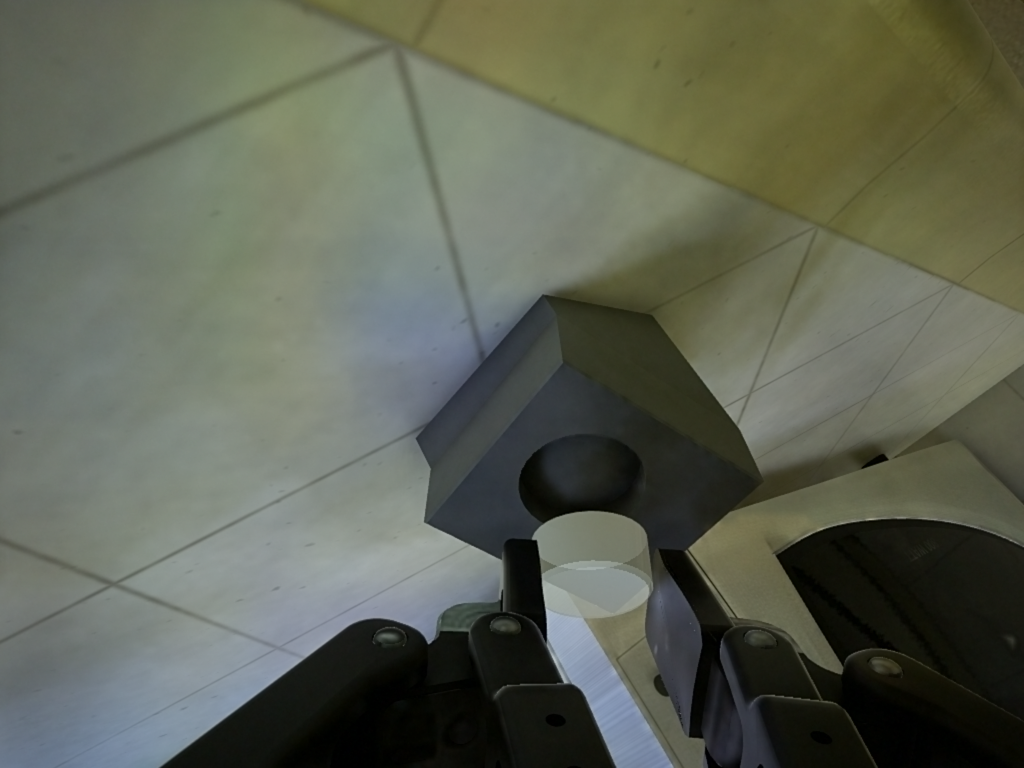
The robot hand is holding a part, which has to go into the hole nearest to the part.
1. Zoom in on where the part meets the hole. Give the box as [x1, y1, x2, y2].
[420, 320, 730, 630]
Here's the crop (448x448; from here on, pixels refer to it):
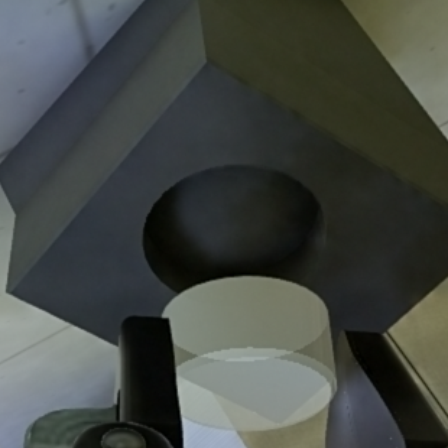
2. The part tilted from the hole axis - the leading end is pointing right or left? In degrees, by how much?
right, 3.9°
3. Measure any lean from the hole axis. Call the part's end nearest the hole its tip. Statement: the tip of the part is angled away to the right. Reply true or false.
true
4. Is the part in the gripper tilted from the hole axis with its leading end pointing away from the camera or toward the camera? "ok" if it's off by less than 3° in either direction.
toward
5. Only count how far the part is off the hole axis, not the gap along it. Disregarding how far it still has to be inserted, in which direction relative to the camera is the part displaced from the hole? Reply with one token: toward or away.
away
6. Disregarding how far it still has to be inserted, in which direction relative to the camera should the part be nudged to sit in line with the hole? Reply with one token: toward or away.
toward
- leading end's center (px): x=244, y=321
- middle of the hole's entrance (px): x=234, y=238
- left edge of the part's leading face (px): x=161, y=326
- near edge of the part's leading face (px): x=236, y=276
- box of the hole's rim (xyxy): [142, 164, 326, 305]
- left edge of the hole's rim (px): x=143, y=250
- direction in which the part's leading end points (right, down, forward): [0.01, -0.74, 0.67]
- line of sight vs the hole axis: 41.0°
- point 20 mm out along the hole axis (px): x=247, y=328
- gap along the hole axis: 7.7 mm
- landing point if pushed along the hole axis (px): x=239, y=288
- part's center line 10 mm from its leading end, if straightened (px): x=251, y=368
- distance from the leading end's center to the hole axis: 11.1 mm
